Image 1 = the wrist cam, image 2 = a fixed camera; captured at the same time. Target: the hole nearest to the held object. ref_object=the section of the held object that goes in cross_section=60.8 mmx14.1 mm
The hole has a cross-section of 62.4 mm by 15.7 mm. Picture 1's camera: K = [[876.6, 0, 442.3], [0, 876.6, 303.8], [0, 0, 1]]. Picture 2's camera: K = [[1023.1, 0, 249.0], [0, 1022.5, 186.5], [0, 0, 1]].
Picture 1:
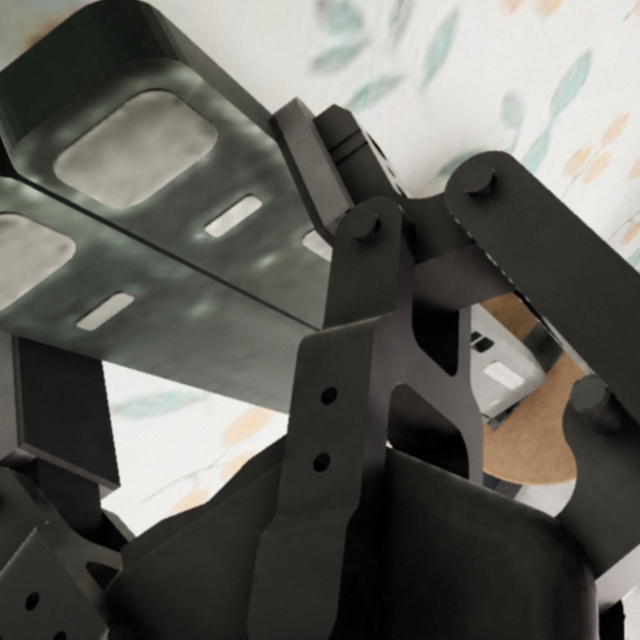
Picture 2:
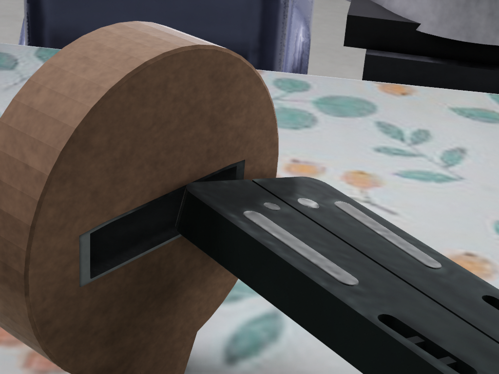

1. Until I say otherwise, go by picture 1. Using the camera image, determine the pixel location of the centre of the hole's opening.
(533, 357)
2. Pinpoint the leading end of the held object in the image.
(483, 405)
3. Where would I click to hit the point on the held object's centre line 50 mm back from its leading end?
(447, 386)
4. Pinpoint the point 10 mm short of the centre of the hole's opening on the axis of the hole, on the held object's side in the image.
(526, 356)
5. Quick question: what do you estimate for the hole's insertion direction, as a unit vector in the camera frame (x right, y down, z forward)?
[0.40, 0.11, 0.91]
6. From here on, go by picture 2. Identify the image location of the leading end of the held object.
(244, 198)
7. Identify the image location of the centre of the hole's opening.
(167, 218)
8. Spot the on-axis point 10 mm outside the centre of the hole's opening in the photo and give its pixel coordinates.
(192, 230)
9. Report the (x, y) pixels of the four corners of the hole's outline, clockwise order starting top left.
(90, 231), (236, 164), (233, 207), (90, 279)
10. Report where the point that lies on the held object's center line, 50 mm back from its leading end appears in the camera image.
(355, 273)
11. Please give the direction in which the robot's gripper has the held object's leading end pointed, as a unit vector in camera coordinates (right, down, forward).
[-0.64, -0.43, 0.63]
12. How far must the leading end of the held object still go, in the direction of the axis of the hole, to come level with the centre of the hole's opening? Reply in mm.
6 mm
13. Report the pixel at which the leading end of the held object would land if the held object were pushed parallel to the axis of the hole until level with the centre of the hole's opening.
(230, 192)
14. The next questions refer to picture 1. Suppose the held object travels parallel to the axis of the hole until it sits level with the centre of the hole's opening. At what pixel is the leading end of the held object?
(488, 405)
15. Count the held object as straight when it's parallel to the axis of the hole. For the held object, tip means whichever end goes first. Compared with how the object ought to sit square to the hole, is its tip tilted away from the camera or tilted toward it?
Away from the camera
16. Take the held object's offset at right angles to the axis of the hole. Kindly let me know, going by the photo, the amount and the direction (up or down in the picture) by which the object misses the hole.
Down, 22 mm
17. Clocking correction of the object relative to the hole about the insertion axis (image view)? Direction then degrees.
CCW 13 deg
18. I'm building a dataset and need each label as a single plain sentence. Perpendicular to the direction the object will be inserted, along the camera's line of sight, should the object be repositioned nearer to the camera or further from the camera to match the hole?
It should be repositioned nearer to the camera.
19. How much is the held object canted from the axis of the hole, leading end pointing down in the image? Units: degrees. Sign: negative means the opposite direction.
9
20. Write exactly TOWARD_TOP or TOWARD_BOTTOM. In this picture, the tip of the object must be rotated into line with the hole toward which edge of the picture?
TOWARD_TOP
